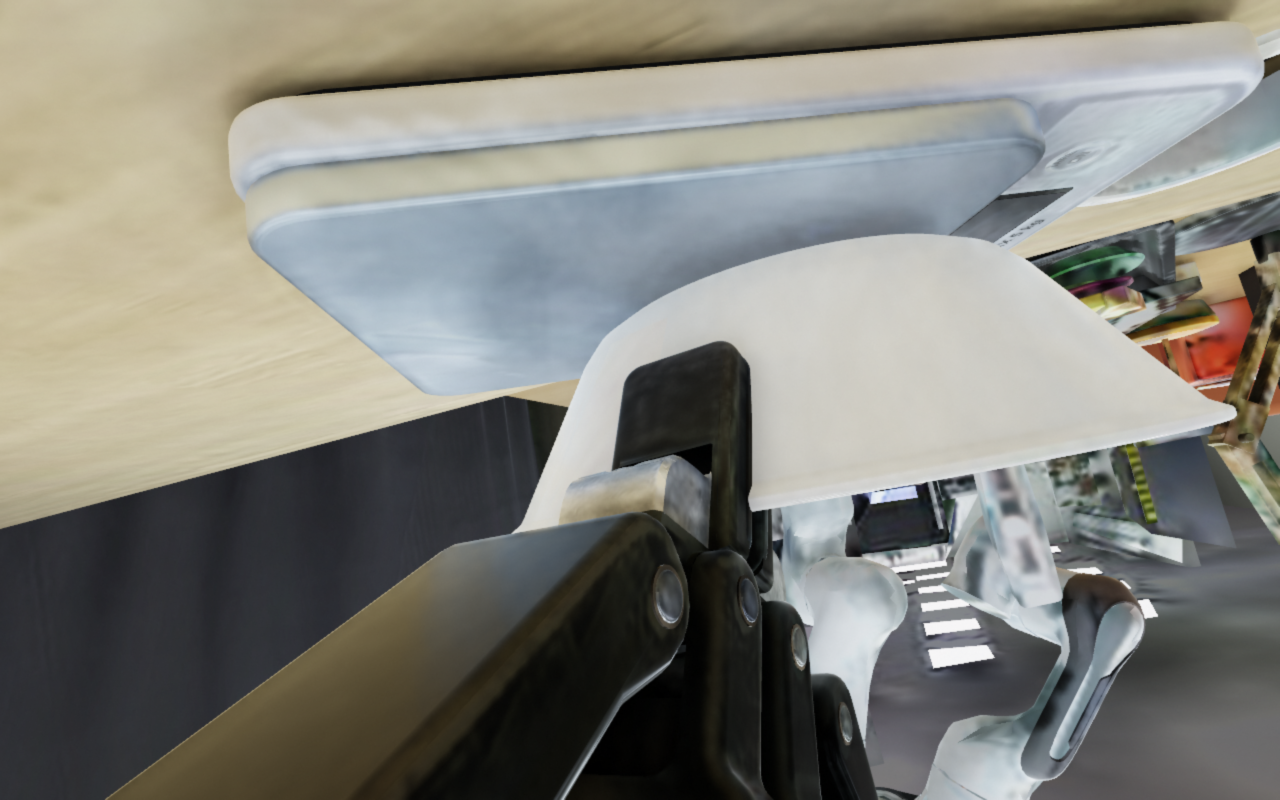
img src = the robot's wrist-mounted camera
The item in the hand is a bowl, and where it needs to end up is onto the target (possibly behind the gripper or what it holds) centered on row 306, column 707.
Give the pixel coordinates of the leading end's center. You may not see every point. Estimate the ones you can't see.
(784, 305)

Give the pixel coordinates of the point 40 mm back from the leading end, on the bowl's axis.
(817, 453)

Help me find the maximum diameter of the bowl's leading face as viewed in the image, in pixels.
369 px

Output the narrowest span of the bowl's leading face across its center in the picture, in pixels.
92 px

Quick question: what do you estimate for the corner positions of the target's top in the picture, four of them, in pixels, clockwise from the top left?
(457, 203), (1084, 133), (806, 348), (529, 388)

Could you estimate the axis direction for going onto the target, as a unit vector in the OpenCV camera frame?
[-0.17, -0.97, 0.17]

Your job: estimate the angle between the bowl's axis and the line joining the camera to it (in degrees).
76°

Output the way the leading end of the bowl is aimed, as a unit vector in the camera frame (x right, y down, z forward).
[-0.18, -0.97, 0.15]

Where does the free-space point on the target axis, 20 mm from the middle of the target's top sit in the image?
(720, 374)

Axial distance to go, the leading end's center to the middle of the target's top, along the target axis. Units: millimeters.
7 mm

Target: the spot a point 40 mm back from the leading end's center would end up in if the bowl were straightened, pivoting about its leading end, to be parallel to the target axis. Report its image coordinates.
(817, 453)

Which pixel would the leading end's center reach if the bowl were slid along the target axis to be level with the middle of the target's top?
(779, 281)

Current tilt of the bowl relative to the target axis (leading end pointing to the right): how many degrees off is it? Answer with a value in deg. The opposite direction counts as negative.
0

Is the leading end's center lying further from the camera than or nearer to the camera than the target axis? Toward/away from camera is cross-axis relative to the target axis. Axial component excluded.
nearer

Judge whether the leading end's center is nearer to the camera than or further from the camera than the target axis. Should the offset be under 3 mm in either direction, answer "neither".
nearer

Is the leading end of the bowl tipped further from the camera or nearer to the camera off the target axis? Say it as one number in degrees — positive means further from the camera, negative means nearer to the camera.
-1

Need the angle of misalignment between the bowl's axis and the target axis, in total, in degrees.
1°
